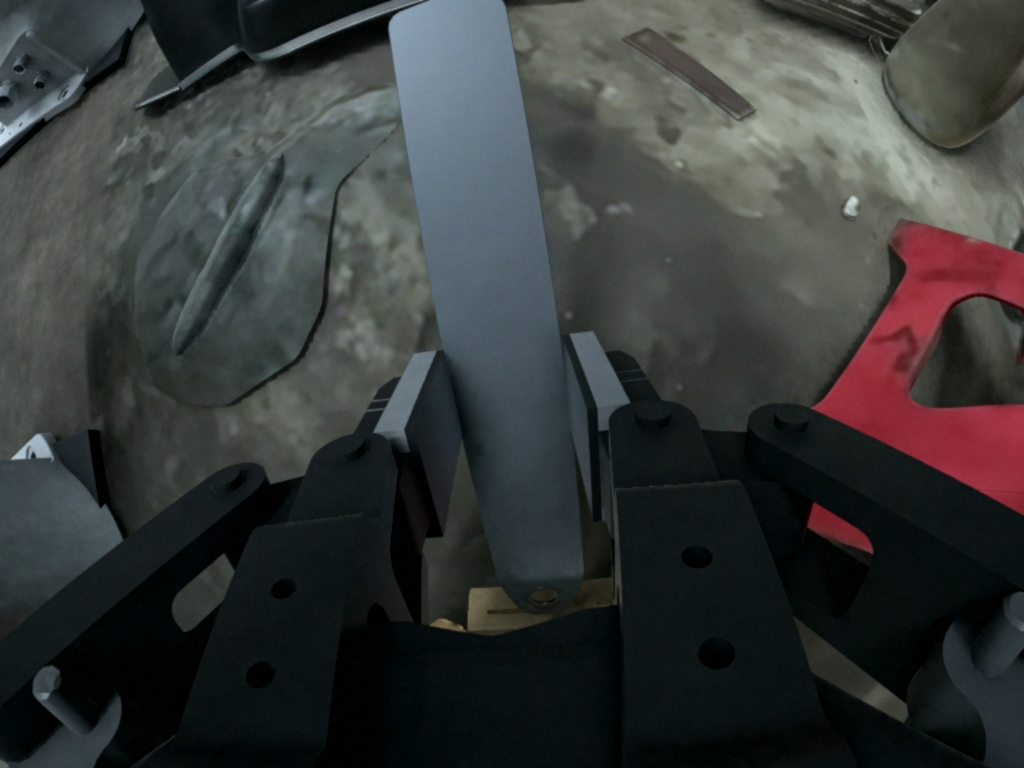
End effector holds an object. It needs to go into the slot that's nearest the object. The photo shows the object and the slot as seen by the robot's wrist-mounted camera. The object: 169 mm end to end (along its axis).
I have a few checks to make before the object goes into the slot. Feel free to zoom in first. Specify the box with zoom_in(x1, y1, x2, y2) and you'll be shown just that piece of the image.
zoom_in(400, 430, 640, 670)
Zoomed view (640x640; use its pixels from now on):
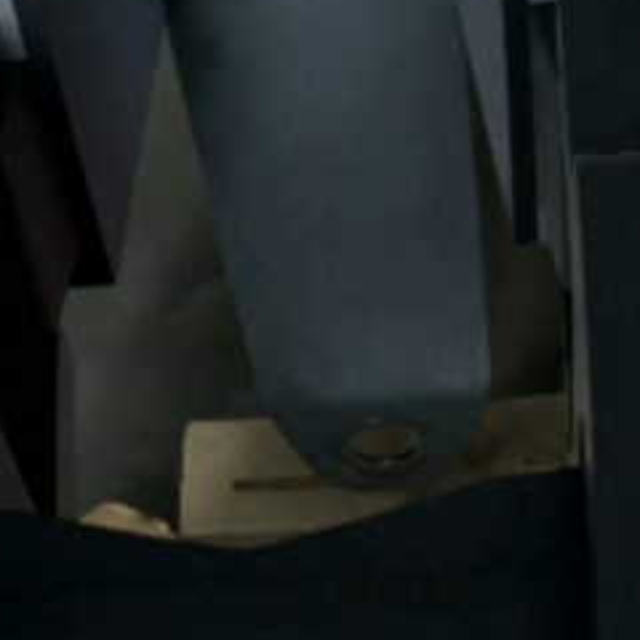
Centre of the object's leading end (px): [393, 489]
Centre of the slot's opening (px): [320, 481]
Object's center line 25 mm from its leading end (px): [372, 368]
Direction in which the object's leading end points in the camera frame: [0.14, 0.87, 0.48]

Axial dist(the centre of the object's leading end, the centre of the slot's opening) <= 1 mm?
Yes
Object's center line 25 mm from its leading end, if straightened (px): [384, 366]
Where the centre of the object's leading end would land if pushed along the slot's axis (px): [393, 492]

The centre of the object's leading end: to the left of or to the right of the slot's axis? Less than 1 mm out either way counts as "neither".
Right

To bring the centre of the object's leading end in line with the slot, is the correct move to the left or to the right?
Left

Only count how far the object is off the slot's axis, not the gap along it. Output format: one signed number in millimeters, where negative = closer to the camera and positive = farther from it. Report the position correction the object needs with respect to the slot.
2.9

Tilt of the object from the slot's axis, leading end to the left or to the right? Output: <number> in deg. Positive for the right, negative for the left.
3

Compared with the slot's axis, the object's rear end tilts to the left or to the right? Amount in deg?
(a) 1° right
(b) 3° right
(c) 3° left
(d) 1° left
c
